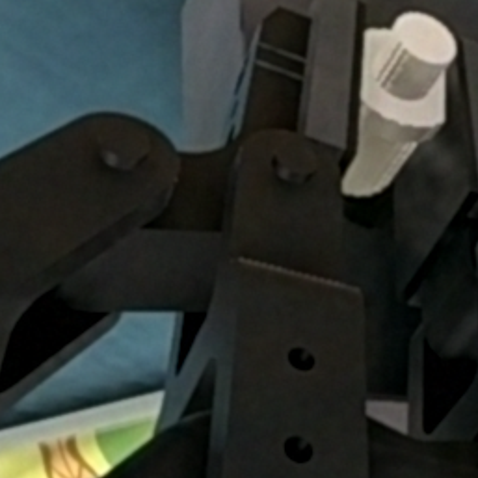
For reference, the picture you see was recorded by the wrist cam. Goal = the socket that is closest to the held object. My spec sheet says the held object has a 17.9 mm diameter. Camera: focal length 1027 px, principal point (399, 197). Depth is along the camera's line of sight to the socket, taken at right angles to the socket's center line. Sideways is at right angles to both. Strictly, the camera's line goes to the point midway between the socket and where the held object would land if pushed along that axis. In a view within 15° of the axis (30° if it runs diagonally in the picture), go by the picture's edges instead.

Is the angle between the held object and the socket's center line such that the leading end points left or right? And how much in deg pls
0°

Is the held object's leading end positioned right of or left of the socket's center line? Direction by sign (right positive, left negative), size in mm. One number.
-4

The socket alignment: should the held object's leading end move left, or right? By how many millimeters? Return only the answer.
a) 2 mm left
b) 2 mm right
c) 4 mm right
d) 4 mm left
c
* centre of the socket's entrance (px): (366, 179)
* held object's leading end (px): (346, 158)
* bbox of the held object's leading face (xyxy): [301, 120, 390, 198]
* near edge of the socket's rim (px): (342, 216)
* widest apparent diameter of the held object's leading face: 96 px
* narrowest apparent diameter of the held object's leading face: 69 px
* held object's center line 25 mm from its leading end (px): (416, 52)
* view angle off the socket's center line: 44°
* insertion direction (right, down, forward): [-0.42, 0.56, 0.71]
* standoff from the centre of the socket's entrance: 3 mm
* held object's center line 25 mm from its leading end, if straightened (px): (416, 50)
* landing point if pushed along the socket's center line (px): (338, 170)
